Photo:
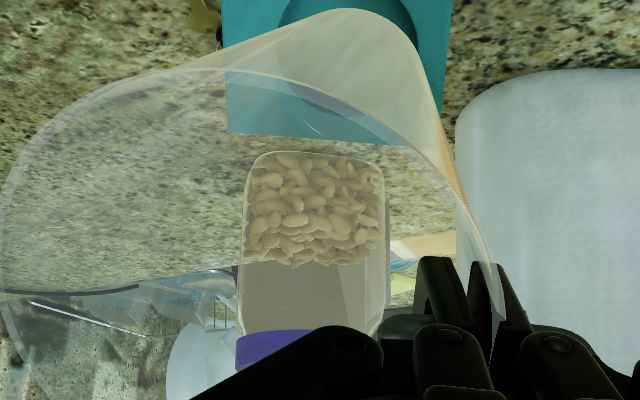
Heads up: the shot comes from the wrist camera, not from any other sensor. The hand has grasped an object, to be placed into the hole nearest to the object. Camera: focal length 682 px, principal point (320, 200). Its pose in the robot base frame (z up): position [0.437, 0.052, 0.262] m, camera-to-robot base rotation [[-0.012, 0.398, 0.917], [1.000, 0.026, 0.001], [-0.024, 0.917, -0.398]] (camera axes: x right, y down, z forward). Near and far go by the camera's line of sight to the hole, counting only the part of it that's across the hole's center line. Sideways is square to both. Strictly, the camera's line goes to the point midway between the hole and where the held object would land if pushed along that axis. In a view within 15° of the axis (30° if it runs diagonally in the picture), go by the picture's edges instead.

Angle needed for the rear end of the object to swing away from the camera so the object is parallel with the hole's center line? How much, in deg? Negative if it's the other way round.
+1

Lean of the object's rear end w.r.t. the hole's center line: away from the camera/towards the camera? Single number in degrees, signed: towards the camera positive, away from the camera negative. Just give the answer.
+1

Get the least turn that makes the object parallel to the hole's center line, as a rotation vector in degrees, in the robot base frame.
[0, 1, 0]

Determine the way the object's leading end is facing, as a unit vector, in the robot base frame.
[0.63, 0.16, -0.76]

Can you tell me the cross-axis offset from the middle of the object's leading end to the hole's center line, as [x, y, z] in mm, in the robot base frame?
[-4.4, -6.2, -4.8]

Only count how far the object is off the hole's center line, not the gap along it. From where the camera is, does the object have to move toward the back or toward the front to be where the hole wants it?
front

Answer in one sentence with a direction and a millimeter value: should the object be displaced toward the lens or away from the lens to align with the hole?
It should be displaced 3.5 mm toward the lens.
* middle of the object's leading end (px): (349, 80)
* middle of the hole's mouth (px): (345, 49)
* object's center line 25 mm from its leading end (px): (342, 98)
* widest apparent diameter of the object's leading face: 138 px
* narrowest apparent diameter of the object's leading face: 132 px
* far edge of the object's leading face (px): (321, 137)
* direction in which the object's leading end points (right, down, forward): [0.17, -0.44, 0.88]
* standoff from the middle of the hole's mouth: 27.4 mm
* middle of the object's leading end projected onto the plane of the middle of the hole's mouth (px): (357, 63)
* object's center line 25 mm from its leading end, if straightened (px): (341, 99)
